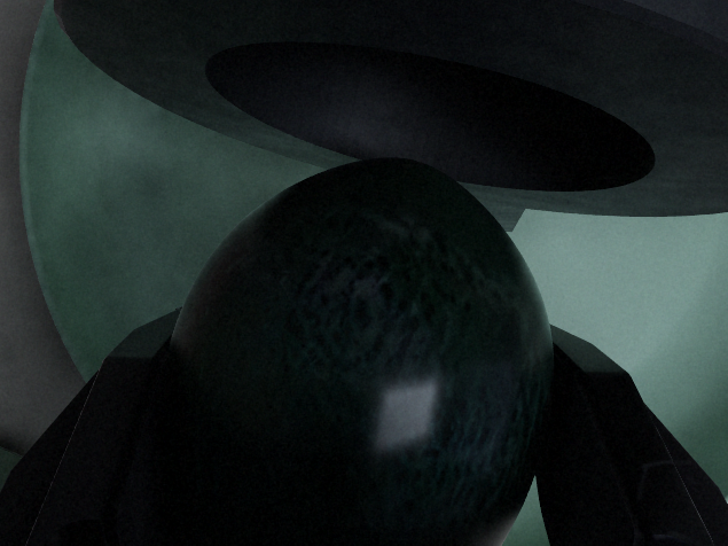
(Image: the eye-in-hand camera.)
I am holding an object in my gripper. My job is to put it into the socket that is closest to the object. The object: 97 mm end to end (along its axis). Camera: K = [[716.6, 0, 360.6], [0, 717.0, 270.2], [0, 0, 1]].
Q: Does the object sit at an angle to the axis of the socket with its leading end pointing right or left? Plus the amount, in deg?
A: Right, 2 degrees

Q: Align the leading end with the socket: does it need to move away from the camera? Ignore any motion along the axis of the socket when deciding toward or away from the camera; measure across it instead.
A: No

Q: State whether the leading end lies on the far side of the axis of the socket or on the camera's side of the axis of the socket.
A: Far side

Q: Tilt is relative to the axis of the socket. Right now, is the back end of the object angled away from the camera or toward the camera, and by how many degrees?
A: Away from the camera, 11 degrees

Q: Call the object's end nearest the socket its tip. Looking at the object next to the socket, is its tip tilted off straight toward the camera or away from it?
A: Its tip is tilted off toward the camera.
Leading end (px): [414, 160]
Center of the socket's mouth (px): [424, 133]
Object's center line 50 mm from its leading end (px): [335, 474]
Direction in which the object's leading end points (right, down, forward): [0.24, -0.96, -0.15]
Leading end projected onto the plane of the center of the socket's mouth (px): [416, 147]
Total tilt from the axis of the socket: 11 degrees
